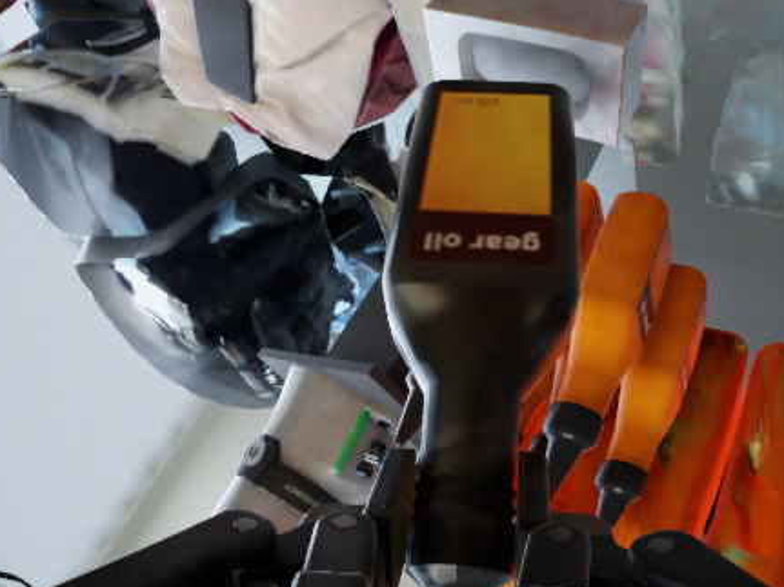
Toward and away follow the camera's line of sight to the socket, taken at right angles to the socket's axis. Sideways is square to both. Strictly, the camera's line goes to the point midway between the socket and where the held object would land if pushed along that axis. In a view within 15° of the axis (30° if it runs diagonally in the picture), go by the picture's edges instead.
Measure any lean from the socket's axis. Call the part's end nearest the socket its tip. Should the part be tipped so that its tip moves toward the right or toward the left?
Its tip should move toward the right.
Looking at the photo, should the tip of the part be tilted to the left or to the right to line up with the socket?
To the right.
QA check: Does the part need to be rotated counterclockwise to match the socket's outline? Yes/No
Yes
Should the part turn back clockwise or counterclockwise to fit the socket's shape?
counterclockwise
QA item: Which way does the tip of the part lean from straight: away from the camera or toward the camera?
The tip leans 13° away from the camera.
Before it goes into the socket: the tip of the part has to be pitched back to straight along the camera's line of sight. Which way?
Toward the lens
